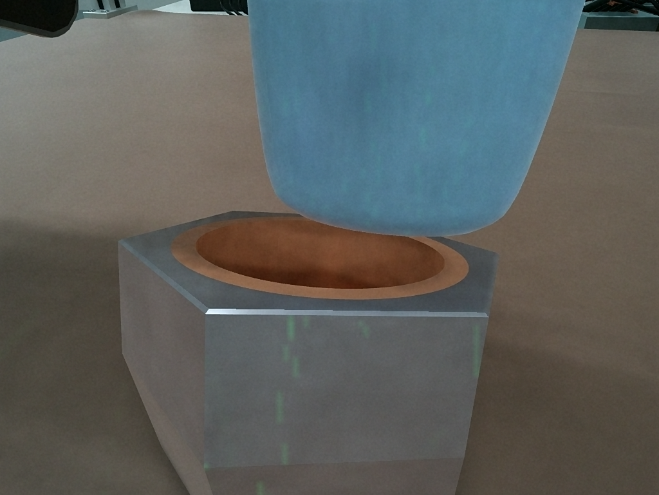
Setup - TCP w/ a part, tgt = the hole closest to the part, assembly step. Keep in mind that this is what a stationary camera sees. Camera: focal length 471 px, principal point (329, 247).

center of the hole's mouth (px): (321, 246)
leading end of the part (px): (385, 215)
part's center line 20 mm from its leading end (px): (394, 132)
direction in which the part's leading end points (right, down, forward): [-0.07, 0.96, 0.26]
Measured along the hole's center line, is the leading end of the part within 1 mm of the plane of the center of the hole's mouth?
no
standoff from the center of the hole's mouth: 11.5 mm
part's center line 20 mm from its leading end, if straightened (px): (394, 132)
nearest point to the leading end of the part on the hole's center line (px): (324, 204)
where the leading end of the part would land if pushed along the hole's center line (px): (380, 259)
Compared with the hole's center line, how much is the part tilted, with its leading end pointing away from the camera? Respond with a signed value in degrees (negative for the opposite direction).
0
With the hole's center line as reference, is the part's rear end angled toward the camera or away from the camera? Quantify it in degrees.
0°
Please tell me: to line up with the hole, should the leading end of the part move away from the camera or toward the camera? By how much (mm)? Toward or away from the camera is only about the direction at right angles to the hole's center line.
away, 7.8 mm
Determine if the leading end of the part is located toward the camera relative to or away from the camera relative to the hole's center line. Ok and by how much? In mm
toward, 7.8 mm
